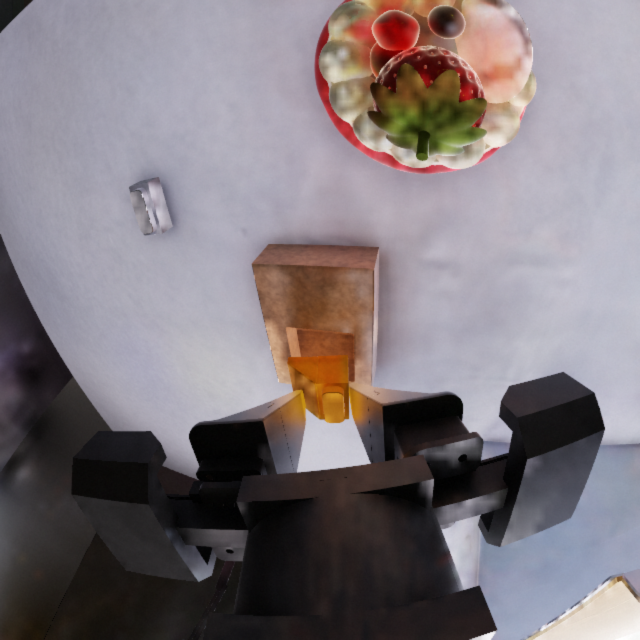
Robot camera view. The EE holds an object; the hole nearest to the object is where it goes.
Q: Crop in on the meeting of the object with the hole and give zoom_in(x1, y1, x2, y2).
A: zoom_in(240, 260, 390, 410)
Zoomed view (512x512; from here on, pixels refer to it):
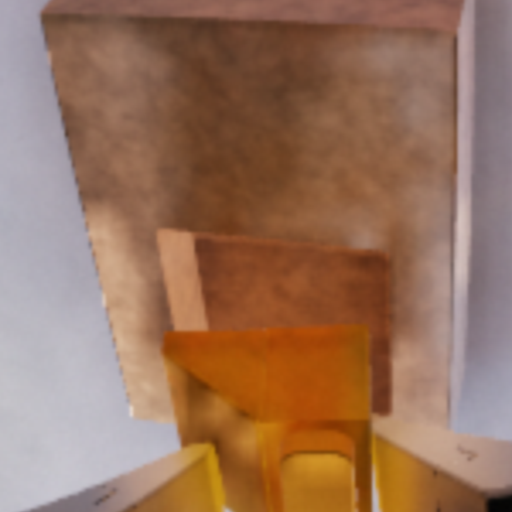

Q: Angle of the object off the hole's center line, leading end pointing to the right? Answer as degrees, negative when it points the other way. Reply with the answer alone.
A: -11.4

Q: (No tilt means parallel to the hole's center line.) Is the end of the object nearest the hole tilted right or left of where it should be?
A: left

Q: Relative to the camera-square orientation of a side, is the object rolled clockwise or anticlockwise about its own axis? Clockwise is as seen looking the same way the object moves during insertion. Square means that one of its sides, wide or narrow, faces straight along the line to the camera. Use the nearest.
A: Anticlockwise

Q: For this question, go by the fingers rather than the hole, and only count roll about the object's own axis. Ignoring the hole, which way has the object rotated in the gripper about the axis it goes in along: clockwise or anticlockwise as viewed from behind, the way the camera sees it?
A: clockwise

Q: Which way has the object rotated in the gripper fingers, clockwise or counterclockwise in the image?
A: Clockwise

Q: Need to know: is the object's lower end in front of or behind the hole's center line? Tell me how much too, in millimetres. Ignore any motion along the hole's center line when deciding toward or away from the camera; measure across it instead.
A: Behind, 11.8 mm

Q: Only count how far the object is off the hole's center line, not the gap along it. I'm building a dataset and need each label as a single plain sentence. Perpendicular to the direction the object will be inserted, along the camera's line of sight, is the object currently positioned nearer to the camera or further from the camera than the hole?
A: It is positioned further from the camera.

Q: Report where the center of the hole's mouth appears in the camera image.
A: [278, 327]

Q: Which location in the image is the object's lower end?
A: [273, 395]

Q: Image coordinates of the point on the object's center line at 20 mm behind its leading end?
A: [267, 493]

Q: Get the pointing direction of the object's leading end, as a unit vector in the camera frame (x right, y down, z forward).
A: [0.04, -0.62, 0.78]

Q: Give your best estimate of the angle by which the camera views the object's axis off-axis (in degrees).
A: 48.1 degrees

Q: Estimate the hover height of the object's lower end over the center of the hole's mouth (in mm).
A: 3.8 mm

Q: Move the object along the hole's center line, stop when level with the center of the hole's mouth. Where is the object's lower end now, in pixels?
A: [278, 379]

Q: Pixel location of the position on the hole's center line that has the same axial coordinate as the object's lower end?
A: [273, 344]
